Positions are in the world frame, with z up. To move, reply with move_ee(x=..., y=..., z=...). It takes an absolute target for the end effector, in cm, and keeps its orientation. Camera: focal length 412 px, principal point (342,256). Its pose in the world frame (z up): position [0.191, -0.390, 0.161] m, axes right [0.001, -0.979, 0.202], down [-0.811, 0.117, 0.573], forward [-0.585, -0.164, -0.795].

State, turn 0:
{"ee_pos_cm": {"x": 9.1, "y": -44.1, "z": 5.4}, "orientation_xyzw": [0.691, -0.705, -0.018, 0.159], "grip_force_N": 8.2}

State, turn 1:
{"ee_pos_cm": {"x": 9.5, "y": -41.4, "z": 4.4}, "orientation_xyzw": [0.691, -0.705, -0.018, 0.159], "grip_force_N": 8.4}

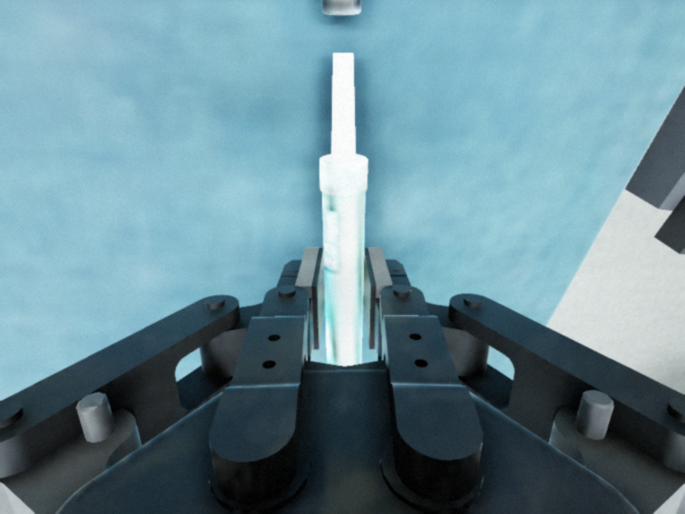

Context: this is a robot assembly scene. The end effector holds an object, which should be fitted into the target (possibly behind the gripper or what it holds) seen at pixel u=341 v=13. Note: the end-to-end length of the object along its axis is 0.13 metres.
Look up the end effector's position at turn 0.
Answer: {"x": 9.1, "y": -44.1, "z": 5.4}
